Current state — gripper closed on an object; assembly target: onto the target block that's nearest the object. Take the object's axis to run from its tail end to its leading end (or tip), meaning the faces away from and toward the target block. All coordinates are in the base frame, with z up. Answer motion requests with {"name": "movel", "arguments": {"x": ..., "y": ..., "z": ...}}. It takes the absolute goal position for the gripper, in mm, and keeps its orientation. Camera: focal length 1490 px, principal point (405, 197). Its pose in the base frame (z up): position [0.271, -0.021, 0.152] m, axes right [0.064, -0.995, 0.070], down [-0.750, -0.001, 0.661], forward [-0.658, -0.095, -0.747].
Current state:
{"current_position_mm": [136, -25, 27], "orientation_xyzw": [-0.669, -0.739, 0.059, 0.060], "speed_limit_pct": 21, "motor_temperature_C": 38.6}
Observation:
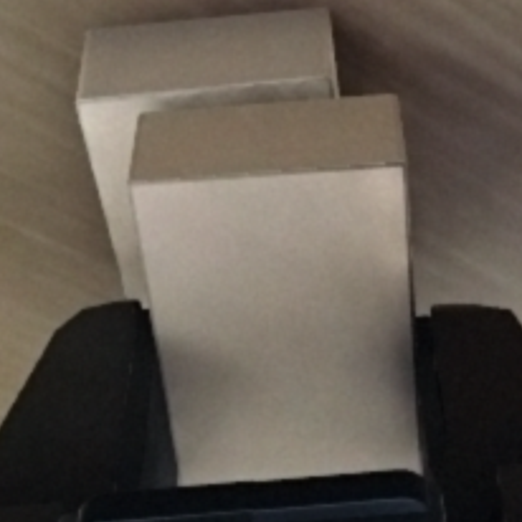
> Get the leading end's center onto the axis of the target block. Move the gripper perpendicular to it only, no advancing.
{"name": "movel", "arguments": {"x": 136, "y": -18, "z": 27}}
